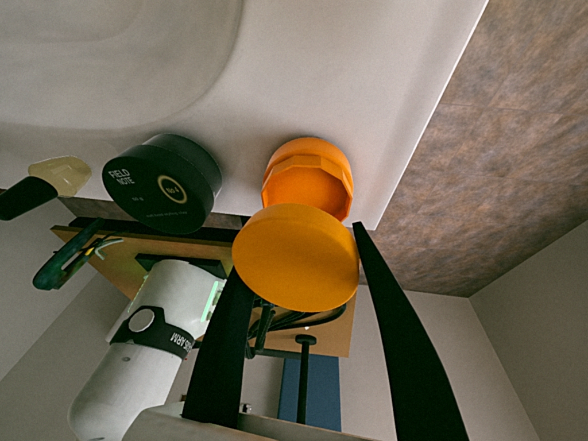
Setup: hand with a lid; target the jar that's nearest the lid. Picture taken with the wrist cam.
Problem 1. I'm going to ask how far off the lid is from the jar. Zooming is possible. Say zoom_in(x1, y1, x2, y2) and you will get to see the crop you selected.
zoom_in(190, 110, 410, 330)
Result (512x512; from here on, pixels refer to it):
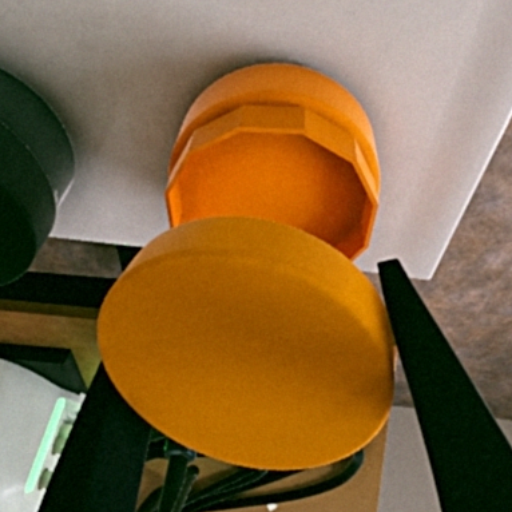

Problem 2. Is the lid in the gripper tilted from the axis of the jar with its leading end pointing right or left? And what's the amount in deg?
8° right

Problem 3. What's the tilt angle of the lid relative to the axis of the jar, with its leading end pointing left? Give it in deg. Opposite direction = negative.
-8

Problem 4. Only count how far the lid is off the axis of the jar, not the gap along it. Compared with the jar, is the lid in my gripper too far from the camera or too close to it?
It's too far from the camera.

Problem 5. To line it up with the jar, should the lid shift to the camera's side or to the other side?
the camera's side

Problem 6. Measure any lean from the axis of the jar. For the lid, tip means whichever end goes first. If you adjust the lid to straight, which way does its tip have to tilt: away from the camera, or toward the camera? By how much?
Toward the camera, 10 degrees

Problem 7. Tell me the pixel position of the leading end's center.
(250, 334)

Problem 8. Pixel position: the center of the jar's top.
(268, 221)

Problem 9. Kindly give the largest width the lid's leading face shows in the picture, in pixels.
276

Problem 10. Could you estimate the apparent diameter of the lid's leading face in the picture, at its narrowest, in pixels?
200

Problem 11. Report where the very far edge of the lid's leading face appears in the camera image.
(238, 417)

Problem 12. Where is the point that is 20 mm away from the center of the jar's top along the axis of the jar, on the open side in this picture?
(263, 266)

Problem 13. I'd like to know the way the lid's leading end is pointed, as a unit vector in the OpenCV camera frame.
[0.24, -0.55, 0.80]

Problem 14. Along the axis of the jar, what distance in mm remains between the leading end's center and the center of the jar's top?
38.0 mm

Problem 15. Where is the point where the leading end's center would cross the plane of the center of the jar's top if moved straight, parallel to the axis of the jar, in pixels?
(261, 239)
